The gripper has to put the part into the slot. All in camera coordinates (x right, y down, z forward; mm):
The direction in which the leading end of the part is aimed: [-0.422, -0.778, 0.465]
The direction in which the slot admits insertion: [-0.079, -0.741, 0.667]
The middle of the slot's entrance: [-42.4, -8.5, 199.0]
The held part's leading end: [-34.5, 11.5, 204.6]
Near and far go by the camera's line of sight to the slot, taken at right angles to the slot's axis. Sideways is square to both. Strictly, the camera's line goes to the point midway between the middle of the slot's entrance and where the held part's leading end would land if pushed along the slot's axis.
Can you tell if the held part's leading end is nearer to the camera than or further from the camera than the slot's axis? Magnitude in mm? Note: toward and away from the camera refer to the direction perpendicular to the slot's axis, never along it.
further, 16.0 mm

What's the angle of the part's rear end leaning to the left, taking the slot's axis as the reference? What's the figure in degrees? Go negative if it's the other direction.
-22

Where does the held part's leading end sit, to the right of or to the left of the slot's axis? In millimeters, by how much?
right, 10.1 mm

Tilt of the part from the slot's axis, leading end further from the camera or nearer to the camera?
nearer
